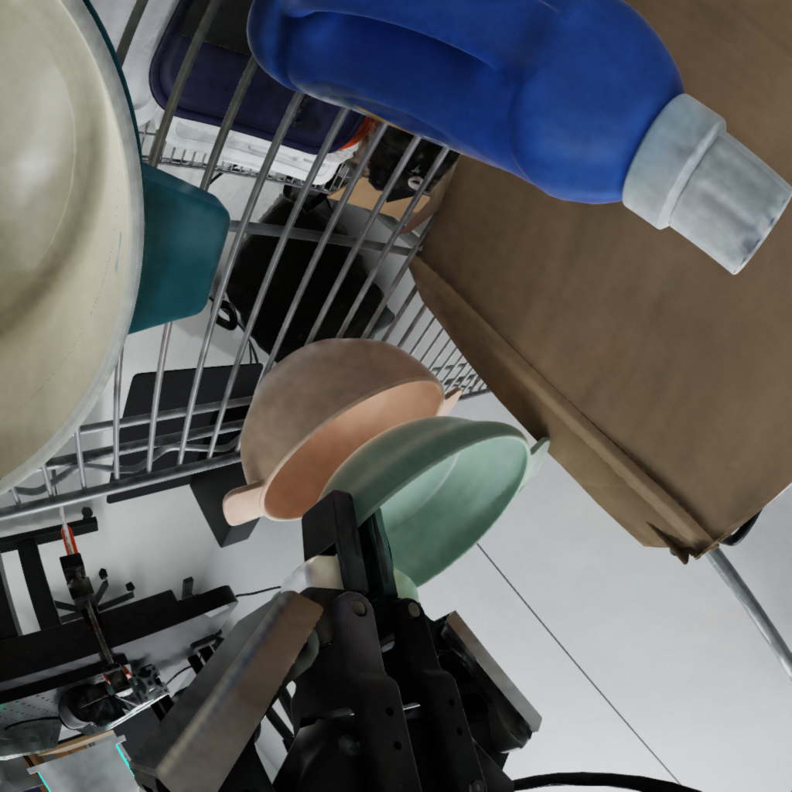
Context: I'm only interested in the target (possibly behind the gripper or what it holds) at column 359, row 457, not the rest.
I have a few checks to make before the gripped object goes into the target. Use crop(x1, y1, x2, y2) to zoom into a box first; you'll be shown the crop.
crop(160, 170, 580, 590)
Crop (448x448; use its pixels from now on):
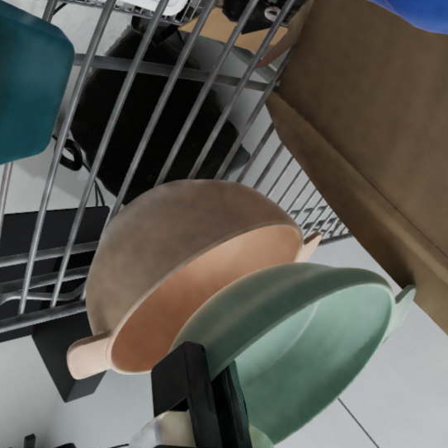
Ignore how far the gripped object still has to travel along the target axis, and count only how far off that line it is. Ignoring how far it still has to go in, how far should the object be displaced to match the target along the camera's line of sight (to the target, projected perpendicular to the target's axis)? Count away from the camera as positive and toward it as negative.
+12.6 mm
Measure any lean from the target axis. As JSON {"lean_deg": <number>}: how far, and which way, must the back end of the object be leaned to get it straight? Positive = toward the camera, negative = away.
{"lean_deg": -16}
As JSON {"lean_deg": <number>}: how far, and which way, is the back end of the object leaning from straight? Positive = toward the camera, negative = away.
{"lean_deg": 16}
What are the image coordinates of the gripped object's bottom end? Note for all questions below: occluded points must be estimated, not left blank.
(243, 331)
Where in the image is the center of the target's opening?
(212, 306)
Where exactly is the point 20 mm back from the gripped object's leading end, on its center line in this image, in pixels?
(268, 361)
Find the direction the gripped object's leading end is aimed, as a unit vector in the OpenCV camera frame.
[-0.55, -0.57, 0.61]
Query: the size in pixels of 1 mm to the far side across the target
0.6
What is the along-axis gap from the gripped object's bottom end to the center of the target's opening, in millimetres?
23.3 mm
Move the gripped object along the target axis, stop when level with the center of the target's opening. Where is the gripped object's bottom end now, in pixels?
(215, 293)
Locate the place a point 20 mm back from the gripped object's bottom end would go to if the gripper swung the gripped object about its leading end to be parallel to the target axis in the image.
(269, 364)
